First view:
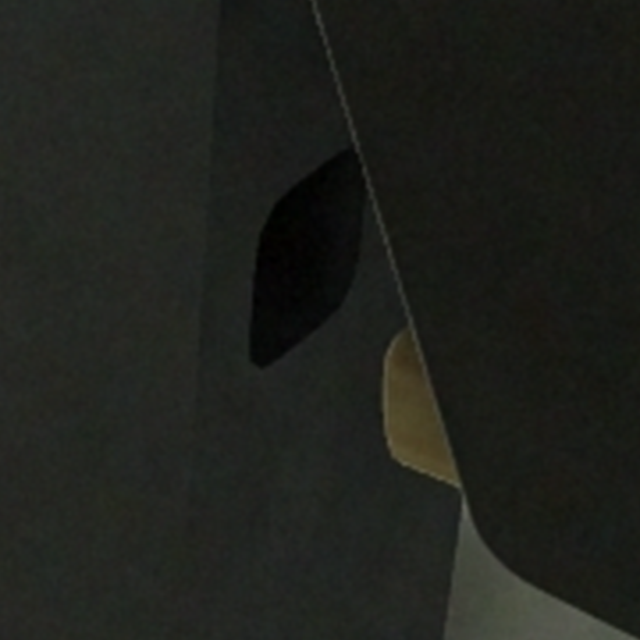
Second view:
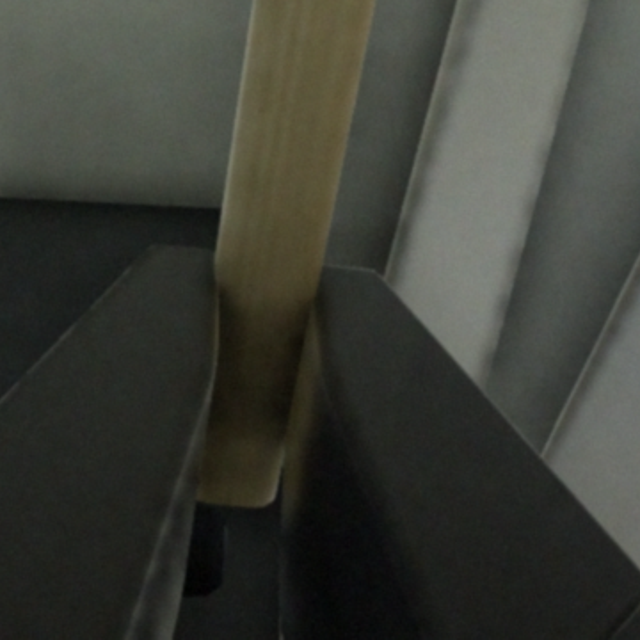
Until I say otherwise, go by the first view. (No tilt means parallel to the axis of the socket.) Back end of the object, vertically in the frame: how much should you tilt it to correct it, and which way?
2.6°, down
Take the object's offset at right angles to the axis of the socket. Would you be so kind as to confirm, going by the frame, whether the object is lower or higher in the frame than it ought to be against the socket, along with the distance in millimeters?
Lower, 2.3 mm
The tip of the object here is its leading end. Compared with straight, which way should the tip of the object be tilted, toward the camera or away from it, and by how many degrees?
Toward the camera, 7.4°
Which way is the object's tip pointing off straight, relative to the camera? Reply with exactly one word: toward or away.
away
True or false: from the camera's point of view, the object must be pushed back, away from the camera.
True
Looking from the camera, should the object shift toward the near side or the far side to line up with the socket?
Far side
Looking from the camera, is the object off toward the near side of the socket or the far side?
Near side
